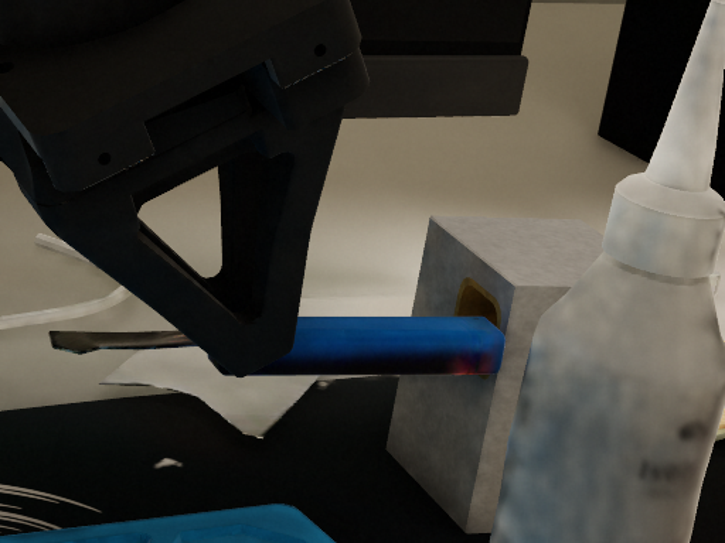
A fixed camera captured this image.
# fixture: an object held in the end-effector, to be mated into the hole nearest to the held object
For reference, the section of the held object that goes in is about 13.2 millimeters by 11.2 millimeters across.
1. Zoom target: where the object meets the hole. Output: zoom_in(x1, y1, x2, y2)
zoom_in(360, 160, 660, 460)
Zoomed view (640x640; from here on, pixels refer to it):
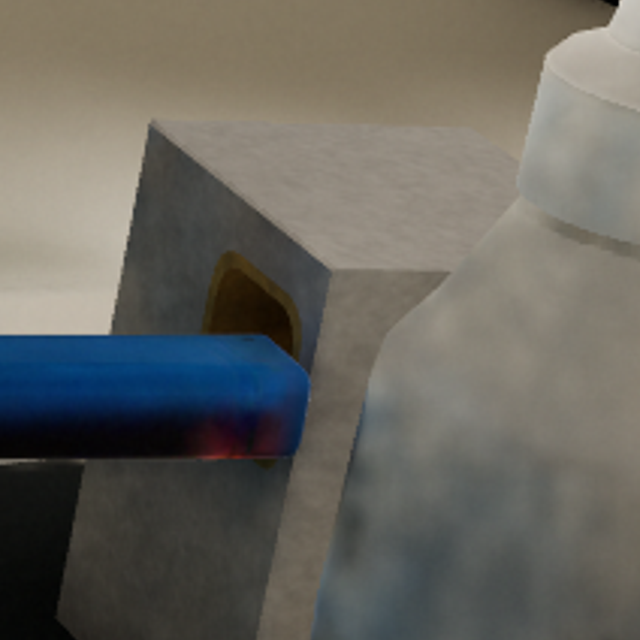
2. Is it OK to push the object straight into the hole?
Not yet. Move the object 4.4 mm up in the image and 11.0 mm farther from the camera. Then push it straight in.
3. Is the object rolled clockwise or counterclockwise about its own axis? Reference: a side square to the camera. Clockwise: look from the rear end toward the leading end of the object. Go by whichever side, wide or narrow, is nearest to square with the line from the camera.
clockwise
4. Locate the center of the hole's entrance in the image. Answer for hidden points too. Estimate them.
x=246, y=357
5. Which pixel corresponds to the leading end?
x=288, y=395
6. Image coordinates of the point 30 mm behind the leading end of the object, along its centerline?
x=48, y=396
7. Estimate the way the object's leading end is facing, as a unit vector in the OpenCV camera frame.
[0.89, 0.01, 0.45]
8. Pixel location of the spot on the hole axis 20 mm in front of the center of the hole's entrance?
x=89, y=356
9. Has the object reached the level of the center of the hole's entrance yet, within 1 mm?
yes
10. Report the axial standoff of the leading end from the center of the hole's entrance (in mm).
0.7 mm
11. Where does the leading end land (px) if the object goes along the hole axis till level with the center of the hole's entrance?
x=293, y=395
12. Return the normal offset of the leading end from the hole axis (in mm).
11.8 mm
